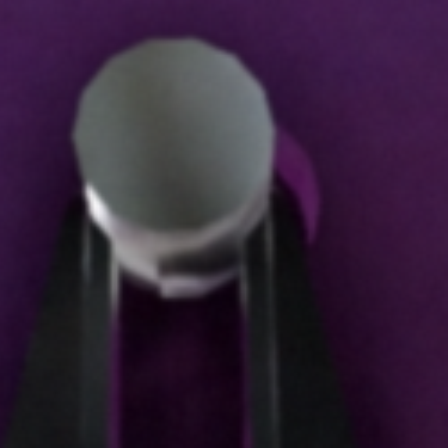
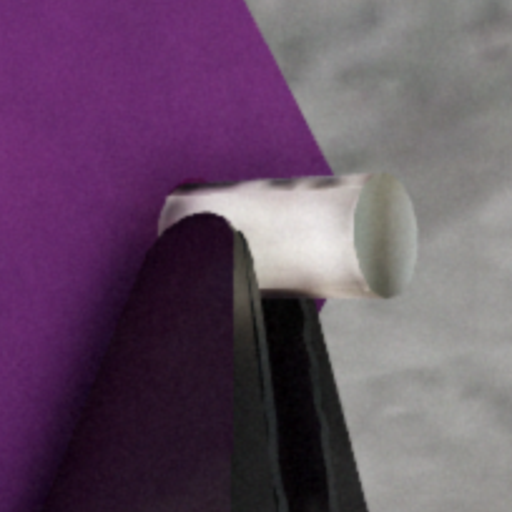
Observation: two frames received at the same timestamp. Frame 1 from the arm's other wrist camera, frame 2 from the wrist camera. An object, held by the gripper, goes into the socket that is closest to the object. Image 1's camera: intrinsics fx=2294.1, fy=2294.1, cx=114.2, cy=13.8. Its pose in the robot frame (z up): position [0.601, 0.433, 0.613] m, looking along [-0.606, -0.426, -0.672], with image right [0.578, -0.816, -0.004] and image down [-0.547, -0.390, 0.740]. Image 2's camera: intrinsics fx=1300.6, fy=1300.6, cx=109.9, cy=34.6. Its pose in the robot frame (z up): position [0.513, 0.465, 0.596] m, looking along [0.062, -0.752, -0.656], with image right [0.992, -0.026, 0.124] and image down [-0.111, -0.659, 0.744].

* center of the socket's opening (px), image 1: x=222, y=200
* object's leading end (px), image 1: x=180, y=211
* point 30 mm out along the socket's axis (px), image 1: x=237, y=56
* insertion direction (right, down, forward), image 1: [0.03, 0.27, 0.96]
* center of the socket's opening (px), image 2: x=196, y=238
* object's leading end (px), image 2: x=193, y=238
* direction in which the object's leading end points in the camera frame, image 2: [-0.74, 0.12, 0.66]
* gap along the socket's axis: 1.6 mm
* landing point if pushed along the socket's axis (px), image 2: x=178, y=238
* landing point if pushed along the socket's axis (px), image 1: x=180, y=216
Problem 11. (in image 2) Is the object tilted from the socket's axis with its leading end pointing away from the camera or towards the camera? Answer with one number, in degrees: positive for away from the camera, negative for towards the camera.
1
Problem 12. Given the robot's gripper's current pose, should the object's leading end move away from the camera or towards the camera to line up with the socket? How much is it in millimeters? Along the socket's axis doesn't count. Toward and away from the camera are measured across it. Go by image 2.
2.4 mm away
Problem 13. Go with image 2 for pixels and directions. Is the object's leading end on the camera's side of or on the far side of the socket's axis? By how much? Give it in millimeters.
2.4 mm to the camera's side
